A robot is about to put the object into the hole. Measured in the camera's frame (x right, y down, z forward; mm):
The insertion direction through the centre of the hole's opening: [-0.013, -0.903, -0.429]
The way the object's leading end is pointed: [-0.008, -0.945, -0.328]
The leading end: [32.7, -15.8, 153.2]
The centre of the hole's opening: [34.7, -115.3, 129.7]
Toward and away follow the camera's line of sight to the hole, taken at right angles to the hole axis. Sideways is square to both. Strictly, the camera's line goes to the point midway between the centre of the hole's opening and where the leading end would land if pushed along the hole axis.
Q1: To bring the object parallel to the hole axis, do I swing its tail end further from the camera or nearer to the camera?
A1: Further
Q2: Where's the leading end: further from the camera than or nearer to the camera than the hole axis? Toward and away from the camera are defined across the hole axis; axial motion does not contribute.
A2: Nearer
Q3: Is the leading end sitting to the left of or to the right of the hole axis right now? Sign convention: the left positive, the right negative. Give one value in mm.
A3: -1
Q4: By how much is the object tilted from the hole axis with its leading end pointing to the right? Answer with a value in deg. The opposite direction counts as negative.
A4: -1.0
